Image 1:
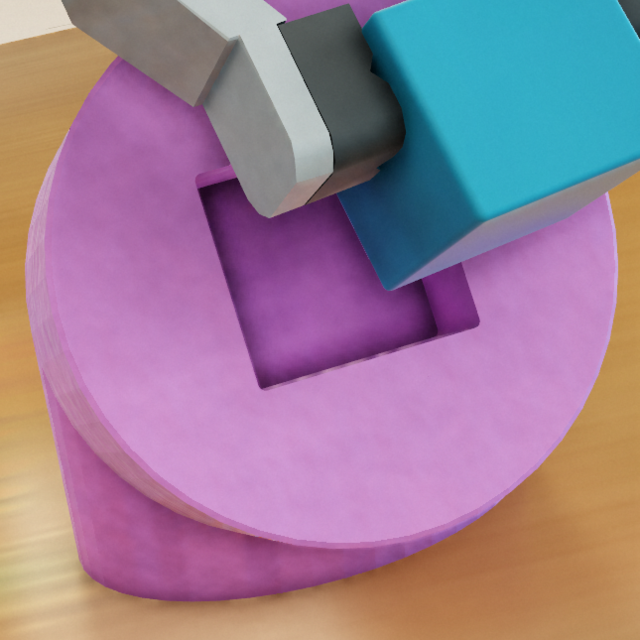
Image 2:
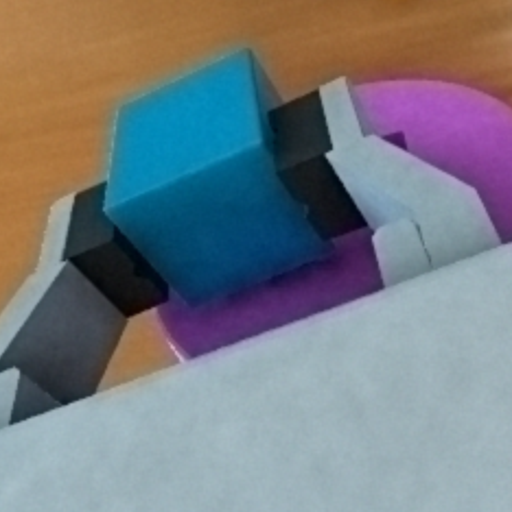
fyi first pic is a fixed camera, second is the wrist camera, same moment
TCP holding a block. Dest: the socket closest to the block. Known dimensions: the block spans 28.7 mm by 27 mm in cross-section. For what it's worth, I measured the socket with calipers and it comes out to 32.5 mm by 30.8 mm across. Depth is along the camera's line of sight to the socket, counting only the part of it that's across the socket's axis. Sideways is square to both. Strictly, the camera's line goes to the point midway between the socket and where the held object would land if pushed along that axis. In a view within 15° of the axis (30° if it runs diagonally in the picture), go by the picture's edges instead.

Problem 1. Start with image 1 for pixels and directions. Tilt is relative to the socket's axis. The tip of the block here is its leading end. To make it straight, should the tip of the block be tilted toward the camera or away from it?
The tip should be tilted 5° away from the camera.
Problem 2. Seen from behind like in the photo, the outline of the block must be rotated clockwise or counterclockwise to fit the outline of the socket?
clockwise
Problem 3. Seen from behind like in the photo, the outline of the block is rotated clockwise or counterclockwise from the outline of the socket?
counterclockwise
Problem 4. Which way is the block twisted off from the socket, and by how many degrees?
Counterclockwise, 6°
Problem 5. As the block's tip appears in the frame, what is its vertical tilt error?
Tip tilted down
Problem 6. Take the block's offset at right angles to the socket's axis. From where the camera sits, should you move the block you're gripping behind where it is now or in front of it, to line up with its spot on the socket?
In front
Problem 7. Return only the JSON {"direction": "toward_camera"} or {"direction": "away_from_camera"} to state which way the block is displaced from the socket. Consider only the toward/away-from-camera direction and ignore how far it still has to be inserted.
{"direction": "away_from_camera"}
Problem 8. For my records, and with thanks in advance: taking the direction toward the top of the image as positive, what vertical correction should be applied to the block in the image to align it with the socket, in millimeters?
-4 mm
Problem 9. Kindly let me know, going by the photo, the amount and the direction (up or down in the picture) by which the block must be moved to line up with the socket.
Down, 4 mm
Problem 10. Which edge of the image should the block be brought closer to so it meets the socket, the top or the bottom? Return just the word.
bottom
